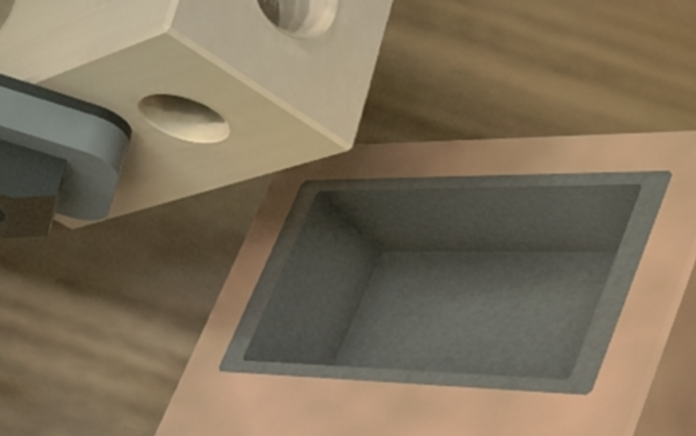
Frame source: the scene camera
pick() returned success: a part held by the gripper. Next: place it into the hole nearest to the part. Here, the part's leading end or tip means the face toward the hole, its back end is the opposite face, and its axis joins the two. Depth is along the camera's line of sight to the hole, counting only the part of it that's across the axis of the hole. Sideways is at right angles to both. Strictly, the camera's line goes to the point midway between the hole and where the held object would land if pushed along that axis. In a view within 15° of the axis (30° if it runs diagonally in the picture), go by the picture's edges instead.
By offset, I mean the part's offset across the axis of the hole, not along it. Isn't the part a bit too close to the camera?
No
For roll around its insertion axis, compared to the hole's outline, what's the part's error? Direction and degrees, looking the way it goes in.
Counterclockwise 5°
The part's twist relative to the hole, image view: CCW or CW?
CCW
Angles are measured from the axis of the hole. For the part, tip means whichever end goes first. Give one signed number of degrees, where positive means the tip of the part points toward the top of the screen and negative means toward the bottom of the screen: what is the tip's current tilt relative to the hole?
9
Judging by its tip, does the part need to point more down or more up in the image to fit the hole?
down
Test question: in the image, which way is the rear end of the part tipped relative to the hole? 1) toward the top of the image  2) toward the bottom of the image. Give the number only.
2
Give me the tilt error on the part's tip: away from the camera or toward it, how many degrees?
Toward the camera, 4°
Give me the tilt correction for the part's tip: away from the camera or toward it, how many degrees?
Away from the camera, 4°
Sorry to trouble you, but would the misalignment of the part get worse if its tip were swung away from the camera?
No
